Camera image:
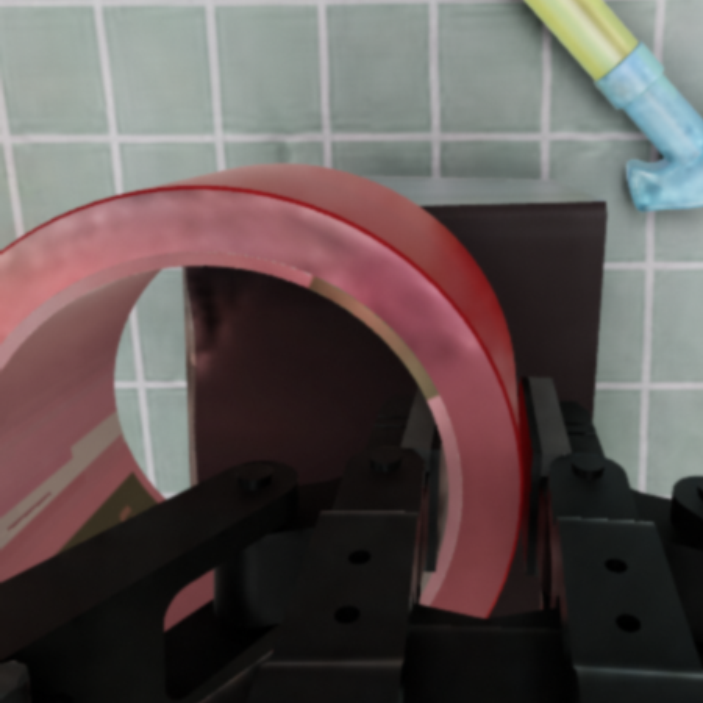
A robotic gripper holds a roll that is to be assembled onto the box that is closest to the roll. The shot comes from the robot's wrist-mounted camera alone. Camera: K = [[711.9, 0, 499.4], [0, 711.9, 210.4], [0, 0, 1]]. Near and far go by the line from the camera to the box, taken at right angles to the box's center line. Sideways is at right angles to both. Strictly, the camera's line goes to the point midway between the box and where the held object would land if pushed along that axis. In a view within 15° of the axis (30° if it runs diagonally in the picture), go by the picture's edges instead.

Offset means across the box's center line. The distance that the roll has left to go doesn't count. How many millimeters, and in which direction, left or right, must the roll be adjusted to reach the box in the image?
25.8 mm, right
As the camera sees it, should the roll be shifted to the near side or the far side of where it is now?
the far side
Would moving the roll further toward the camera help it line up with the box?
No
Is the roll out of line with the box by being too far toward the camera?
Yes
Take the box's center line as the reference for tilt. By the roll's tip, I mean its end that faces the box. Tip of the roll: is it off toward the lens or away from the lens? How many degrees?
Away from the lens, 3°
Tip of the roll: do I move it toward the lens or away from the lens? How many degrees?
Toward the lens, 3°
